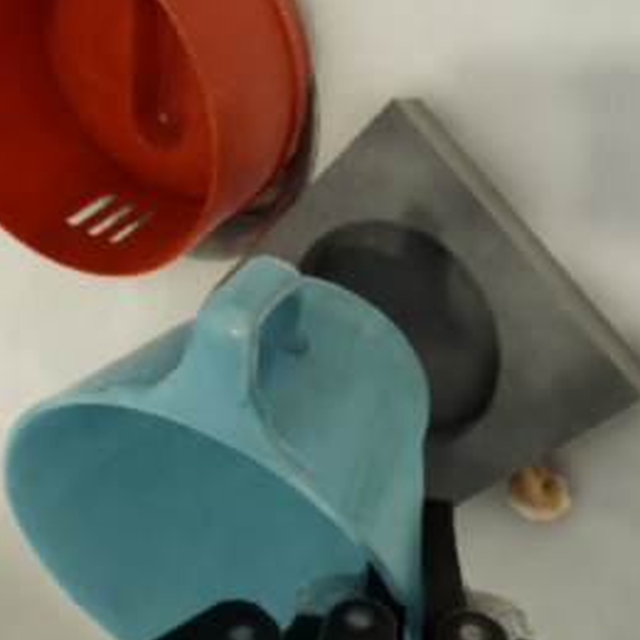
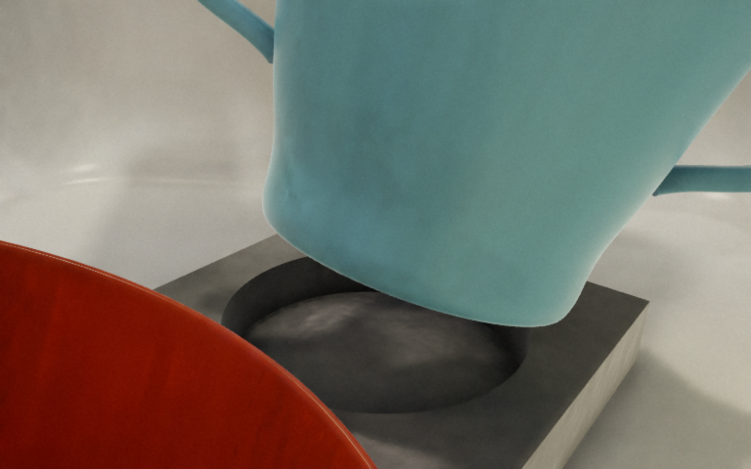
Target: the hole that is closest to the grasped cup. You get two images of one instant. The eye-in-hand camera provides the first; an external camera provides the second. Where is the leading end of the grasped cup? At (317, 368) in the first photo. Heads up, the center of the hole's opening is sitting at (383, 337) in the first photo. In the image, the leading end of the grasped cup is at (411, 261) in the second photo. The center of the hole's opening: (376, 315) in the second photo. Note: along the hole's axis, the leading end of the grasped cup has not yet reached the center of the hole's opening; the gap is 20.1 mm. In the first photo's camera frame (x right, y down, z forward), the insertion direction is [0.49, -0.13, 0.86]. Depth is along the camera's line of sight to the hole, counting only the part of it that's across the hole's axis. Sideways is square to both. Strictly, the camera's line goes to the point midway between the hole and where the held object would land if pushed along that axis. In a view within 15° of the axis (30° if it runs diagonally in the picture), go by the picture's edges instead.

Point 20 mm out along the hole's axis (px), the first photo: (350, 360)
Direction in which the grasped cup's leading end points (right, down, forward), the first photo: [0.35, -0.44, 0.83]
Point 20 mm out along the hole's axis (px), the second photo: (379, 240)
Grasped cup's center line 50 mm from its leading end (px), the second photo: (493, 34)
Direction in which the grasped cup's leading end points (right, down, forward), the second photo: [-0.32, 0.92, 0.21]
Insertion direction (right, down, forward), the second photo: [-0.04, 0.91, 0.41]
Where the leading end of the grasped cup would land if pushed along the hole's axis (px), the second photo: (405, 339)
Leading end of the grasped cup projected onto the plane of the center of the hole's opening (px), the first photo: (351, 345)
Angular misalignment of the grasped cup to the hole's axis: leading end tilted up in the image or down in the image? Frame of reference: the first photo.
Up
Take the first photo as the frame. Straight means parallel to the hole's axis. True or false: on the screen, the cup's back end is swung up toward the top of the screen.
False
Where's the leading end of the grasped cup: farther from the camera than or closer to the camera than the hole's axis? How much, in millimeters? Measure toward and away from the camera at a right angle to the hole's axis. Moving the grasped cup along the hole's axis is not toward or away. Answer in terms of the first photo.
Farther, 11.6 mm
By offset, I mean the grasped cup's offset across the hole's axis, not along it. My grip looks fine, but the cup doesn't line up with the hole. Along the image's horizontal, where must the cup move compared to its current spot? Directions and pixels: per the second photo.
To the left of it.
